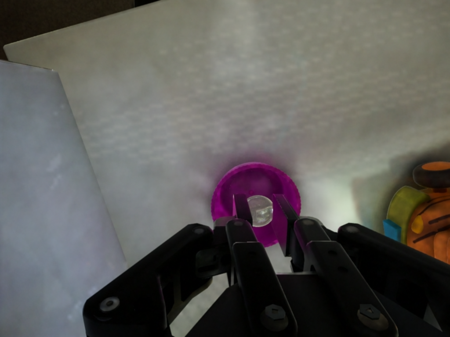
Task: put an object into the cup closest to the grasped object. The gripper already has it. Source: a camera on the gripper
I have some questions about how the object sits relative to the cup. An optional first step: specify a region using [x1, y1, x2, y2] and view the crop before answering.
[180, 100, 350, 270]
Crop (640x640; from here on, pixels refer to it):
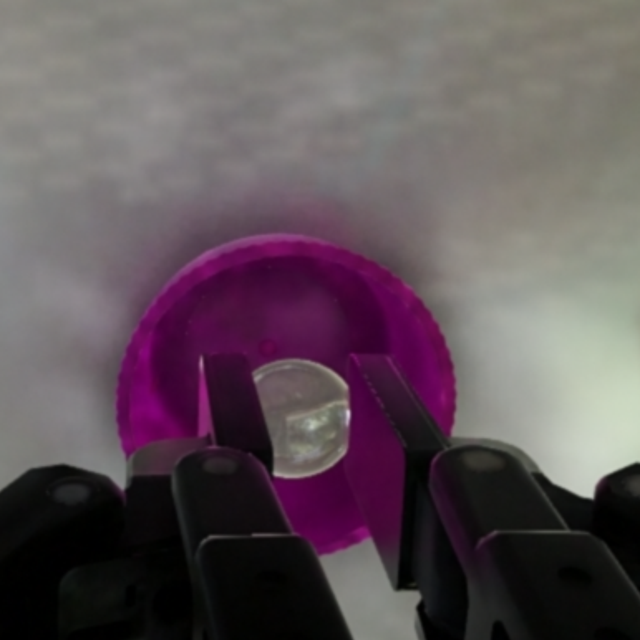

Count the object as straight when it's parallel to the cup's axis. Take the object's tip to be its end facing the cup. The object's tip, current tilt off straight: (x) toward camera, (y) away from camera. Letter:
x
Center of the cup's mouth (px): [286, 408]
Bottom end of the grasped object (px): [290, 412]
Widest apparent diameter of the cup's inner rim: 315 px
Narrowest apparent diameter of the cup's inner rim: 292 px
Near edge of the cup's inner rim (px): [239, 263]
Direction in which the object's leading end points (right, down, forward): [-0.04, -0.28, 0.96]
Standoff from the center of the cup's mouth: 3.0 mm
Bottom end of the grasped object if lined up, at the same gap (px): [288, 415]
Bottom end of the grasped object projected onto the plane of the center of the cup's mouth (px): [288, 406]
